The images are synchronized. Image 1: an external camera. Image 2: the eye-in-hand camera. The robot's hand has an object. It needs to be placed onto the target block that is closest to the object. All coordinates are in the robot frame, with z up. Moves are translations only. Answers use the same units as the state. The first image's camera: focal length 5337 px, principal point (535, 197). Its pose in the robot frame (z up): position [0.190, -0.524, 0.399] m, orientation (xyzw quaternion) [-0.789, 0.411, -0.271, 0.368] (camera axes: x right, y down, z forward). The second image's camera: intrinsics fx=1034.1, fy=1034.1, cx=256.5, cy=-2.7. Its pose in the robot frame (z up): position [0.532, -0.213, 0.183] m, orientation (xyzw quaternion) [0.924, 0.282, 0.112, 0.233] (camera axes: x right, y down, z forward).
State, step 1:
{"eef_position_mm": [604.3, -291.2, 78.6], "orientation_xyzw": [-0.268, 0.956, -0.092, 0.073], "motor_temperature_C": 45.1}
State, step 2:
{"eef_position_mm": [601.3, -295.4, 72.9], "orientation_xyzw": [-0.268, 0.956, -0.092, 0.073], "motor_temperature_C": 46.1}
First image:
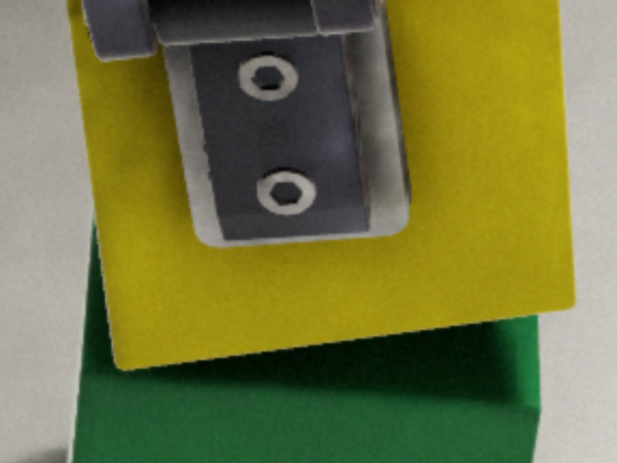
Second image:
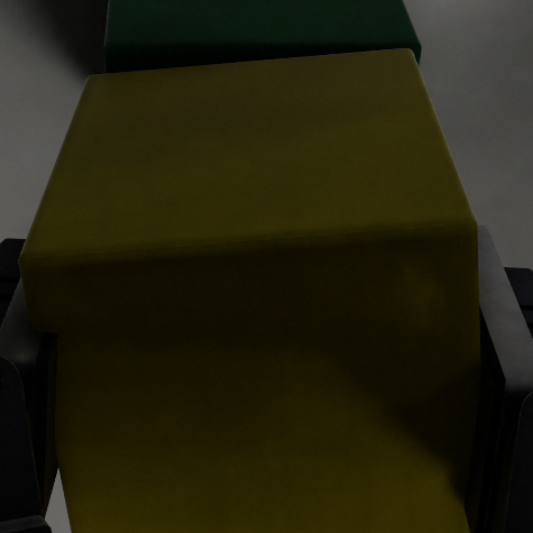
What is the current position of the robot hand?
[601.3, -295.4, 72.9]
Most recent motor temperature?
46.1 C
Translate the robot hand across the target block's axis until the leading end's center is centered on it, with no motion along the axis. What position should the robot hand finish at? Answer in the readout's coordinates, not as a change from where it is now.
[601.2, -295.7, 72.9]
